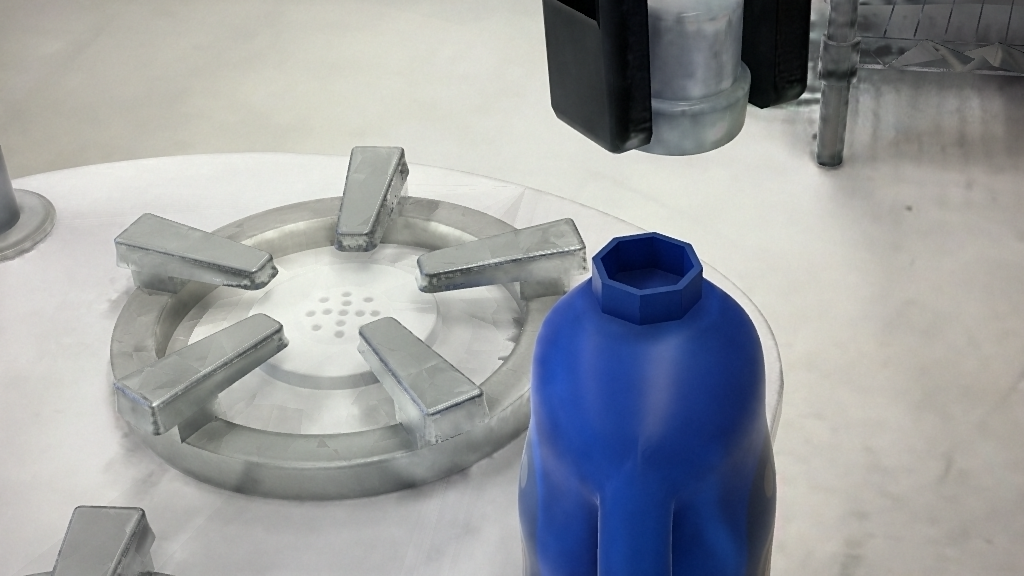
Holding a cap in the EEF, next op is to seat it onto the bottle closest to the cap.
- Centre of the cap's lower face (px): (667, 114)
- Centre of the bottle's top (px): (646, 261)
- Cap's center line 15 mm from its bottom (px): (676, 33)
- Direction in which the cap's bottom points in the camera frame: [-0.02, 0.76, 0.65]
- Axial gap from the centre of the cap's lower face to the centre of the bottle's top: 32 mm
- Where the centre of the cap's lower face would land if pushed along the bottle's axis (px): (665, 277)
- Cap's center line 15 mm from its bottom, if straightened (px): (669, 29)
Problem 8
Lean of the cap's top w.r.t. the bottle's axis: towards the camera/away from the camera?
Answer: Towards
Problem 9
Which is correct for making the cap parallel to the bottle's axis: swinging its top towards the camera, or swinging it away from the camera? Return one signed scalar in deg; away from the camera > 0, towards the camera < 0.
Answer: 5
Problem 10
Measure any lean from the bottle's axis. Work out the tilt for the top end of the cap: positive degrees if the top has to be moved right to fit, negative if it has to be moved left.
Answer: -4°
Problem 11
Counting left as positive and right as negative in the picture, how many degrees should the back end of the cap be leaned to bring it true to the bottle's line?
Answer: 4°
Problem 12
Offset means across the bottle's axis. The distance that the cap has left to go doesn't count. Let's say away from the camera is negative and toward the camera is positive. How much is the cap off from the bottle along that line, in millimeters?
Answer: +5 mm
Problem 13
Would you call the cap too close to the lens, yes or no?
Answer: Yes
